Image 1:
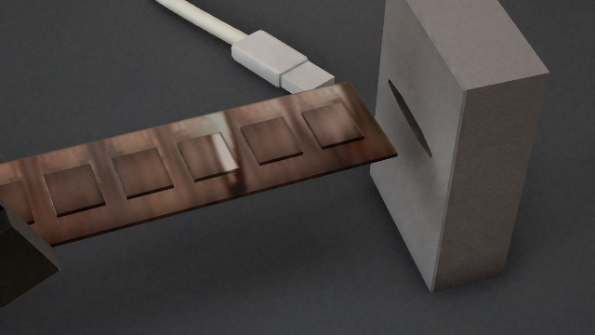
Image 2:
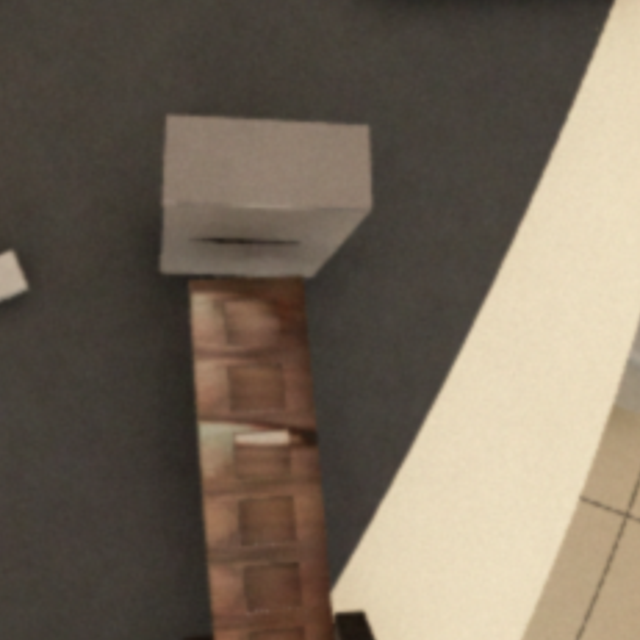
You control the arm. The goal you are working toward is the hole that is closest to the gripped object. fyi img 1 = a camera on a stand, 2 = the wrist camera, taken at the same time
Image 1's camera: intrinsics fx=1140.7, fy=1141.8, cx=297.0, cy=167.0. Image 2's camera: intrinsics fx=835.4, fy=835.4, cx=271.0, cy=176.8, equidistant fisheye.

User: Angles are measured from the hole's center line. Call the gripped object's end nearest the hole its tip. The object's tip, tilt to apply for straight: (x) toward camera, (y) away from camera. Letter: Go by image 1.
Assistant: x
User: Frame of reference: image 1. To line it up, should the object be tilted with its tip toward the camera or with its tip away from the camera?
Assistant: Tilt it 4° with its tip toward the camera.
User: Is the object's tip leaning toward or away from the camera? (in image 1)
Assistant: It's leaning away from the camera.
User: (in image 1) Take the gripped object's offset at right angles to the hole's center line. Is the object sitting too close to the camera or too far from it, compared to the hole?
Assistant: Too close
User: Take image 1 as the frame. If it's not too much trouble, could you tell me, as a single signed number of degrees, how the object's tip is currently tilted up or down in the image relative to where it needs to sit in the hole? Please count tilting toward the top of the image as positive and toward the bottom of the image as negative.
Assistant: +2°
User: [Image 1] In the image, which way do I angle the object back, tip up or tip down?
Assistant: Tip down
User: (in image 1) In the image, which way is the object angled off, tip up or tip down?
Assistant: Tip up
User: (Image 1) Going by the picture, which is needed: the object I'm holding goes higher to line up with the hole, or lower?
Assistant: lower
